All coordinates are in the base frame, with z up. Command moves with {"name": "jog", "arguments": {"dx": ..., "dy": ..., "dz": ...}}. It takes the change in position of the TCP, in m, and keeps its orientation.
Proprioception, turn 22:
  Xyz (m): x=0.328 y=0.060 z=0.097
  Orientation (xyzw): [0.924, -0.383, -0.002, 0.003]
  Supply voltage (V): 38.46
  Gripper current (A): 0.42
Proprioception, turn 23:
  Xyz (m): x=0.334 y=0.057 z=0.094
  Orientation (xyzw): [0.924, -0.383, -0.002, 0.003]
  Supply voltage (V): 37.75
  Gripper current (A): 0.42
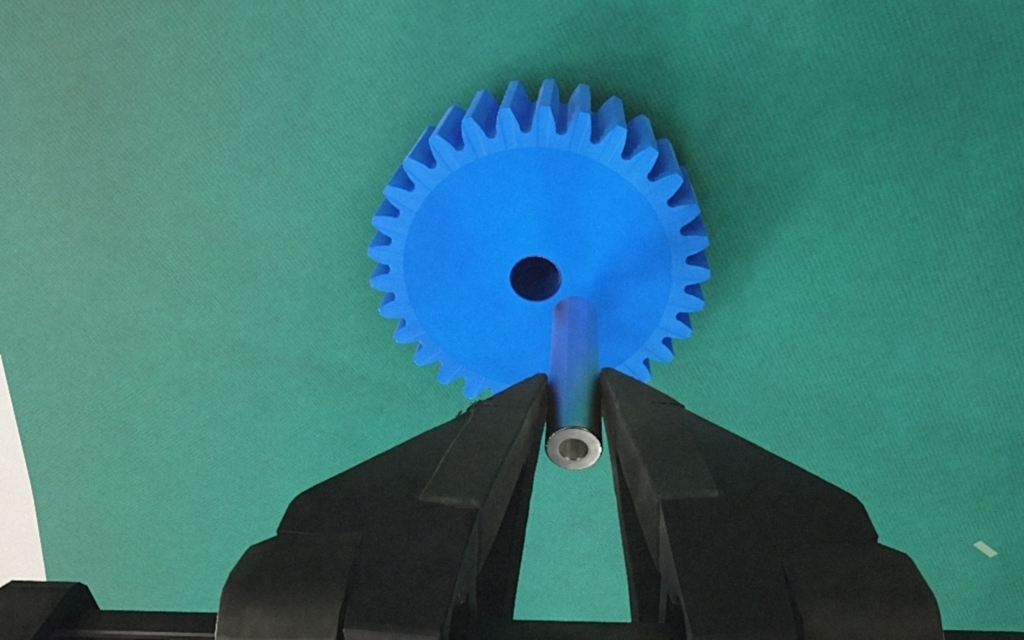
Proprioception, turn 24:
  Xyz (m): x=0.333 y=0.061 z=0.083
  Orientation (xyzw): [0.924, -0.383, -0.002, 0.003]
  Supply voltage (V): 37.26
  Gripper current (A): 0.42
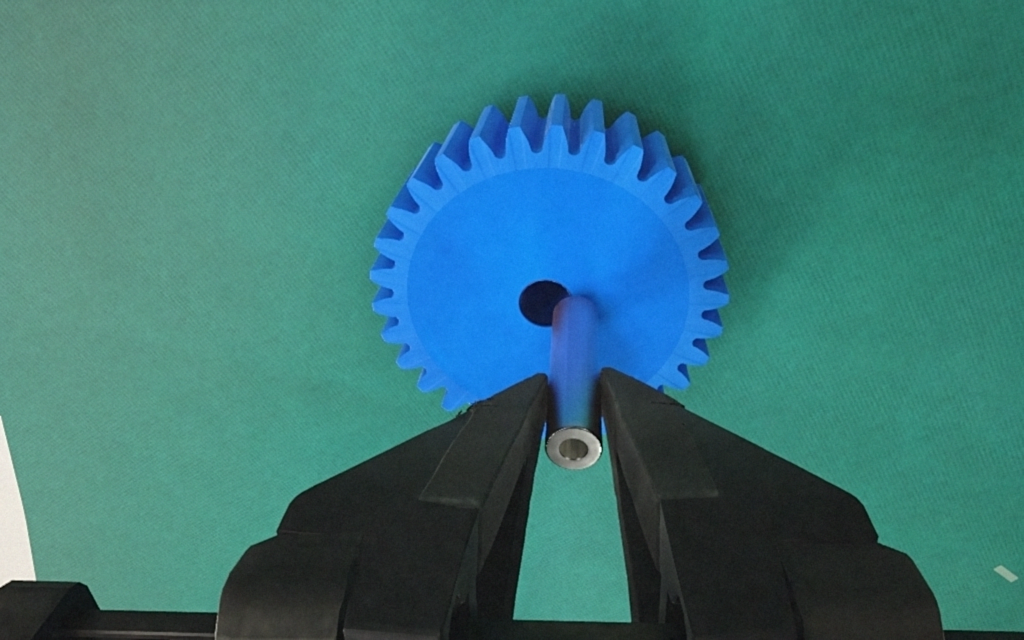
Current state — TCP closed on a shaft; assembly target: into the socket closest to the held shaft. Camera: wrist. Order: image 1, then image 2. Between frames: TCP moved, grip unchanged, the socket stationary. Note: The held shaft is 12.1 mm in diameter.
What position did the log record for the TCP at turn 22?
x=0.328 y=0.060 z=0.097

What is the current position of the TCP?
x=0.333 y=0.061 z=0.083

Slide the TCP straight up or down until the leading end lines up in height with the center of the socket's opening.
{"name": "jog", "arguments": {"dx": 0.000, "dy": 0.000, "dz": -0.002}}
